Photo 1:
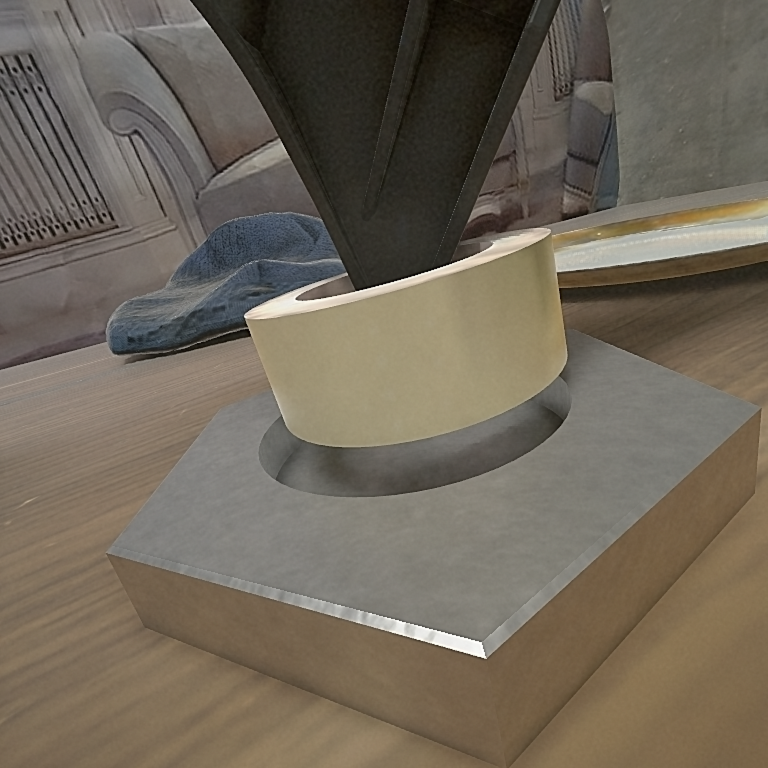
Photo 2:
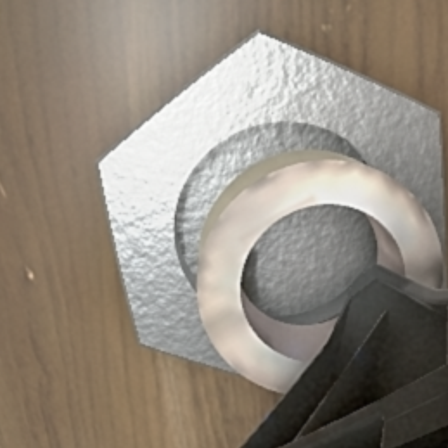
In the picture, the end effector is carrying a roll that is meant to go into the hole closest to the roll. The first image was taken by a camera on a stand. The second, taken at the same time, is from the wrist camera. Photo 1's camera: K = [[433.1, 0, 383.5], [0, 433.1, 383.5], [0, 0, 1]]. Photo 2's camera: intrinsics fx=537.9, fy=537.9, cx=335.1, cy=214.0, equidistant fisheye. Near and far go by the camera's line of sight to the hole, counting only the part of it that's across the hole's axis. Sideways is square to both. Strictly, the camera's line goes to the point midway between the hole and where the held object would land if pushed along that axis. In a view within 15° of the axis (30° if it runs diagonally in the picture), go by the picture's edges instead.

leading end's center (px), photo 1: (418, 373)
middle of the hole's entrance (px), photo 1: (408, 406)
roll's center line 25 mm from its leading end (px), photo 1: (393, 275)
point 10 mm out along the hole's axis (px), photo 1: (399, 366)
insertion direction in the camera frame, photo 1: [0.21, 0.92, 0.32]
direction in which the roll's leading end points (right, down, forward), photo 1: [0.26, 0.91, 0.33]
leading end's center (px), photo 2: (308, 258)
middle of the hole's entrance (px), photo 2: (284, 232)
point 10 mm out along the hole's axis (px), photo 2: (288, 242)
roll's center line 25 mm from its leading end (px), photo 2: (324, 285)
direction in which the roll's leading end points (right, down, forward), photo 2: [-0.22, -0.22, 0.95]
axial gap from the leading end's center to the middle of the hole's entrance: 4.1 mm
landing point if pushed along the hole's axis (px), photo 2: (306, 254)
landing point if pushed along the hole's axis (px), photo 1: (421, 388)
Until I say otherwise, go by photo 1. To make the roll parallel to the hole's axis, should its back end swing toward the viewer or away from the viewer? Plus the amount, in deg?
away, 0.6°
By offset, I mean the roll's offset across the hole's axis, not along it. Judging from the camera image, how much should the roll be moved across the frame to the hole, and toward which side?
4.0 mm toward the left
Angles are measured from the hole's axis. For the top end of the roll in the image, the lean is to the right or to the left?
left
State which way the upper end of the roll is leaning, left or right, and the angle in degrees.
Left, 3.2 degrees
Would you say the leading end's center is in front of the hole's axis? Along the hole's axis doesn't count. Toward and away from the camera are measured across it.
no
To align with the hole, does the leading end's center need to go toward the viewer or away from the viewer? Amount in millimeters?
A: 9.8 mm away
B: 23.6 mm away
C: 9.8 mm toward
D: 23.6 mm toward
C
